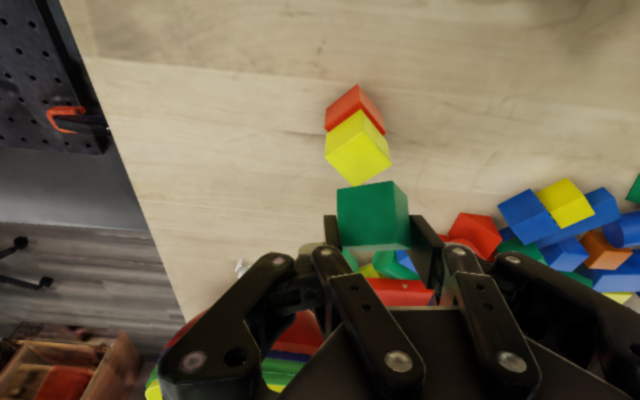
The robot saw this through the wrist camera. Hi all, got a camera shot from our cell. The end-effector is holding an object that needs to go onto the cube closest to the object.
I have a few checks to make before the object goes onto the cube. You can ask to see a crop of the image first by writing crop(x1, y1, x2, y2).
crop(240, 90, 440, 290)
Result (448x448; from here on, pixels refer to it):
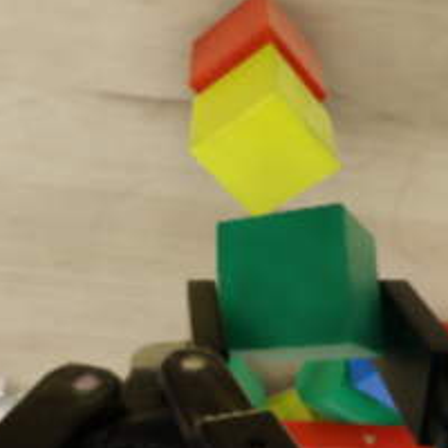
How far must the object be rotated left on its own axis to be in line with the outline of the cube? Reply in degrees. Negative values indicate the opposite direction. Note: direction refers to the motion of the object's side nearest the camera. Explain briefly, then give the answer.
Across its leading end, its midline runs from x=241, y=237 to x=360, y=219
Matched to the cube, that would run from x=247, y=240 to x=354, y=216
So it's rolled about 13° right
Final answer: 13
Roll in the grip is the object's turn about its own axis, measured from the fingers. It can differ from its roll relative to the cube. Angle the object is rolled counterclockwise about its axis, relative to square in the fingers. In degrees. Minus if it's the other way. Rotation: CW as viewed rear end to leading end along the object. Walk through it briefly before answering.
Across its leading end, its midline runs from x=241, y=237 to x=360, y=219
Square in the fingers, that would run from x=236, y=229 to x=359, y=228
So it's rolled about 29° counterclockwise
Final answer: 29
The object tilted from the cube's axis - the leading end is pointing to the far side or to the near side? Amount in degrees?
34° to the near side
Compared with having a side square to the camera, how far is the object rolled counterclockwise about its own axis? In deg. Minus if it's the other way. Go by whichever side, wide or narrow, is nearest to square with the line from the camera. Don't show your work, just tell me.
18
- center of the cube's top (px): x=265, y=160
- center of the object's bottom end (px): x=298, y=228
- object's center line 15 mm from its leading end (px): x=301, y=291
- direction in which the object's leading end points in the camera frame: [-0.01, -0.97, 0.26]
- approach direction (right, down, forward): [0.05, -0.65, 0.76]
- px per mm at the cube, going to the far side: 3.1
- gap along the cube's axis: 29.6 mm
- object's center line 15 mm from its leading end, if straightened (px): x=303, y=272
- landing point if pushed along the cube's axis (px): x=289, y=158
